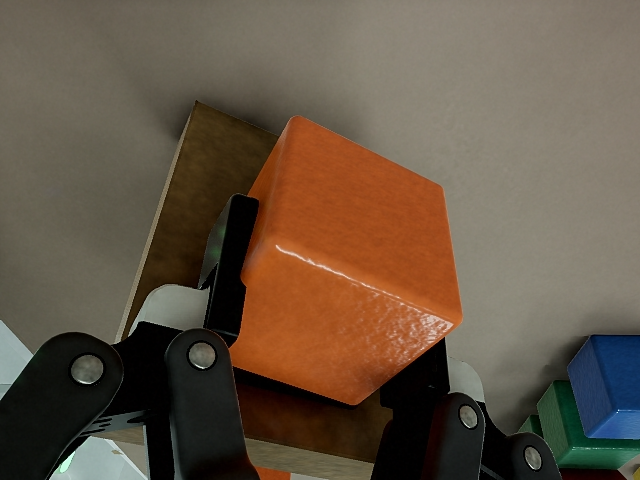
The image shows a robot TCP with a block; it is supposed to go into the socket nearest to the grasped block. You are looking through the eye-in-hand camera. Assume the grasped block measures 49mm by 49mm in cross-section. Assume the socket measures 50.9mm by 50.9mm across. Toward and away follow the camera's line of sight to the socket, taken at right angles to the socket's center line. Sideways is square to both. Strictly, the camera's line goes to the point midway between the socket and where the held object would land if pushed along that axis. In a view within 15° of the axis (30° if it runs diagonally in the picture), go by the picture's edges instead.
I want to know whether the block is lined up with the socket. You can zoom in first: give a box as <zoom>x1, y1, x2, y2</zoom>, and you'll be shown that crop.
<zoom>70, 100, 450, 480</zoom>
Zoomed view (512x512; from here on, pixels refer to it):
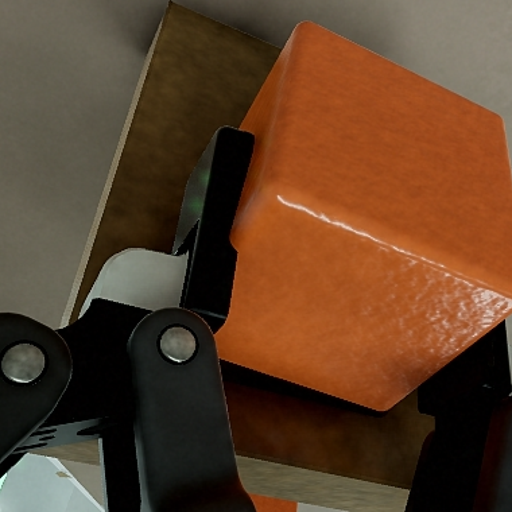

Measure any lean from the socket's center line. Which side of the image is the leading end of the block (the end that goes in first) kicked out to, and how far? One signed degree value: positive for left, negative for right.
-3.5°

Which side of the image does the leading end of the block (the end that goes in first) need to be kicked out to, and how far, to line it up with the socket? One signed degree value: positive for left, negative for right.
3.5°

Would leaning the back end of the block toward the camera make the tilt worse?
No

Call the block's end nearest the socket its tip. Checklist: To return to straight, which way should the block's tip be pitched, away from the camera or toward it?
The tip should be pitched 4.2° away from the camera.

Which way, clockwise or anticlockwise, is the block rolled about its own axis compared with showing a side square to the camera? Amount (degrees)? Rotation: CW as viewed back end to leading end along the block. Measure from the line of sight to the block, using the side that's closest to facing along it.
Anticlockwise, 24.6°

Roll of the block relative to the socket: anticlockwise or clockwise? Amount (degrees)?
Clockwise, 4.9°

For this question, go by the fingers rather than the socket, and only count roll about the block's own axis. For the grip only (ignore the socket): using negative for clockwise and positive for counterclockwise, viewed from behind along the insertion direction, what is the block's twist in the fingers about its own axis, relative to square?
-6.0°

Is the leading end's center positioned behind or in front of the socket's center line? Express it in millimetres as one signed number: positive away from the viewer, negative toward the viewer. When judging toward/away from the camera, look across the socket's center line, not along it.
-2.6

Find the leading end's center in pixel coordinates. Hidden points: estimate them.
(294, 285)

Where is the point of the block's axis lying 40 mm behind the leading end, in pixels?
(384, 175)

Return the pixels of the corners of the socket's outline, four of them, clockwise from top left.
(207, 167), (388, 230), (389, 420), (166, 366)

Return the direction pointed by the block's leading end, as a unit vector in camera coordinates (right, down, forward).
[-0.46, 0.61, 0.65]

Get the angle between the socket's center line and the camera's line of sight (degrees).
36.7°

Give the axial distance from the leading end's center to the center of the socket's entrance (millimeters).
4.2 mm

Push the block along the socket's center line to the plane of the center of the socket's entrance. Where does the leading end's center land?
(286, 293)

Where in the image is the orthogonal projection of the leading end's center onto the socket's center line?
(302, 280)

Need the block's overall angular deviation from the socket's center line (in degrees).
5.5°
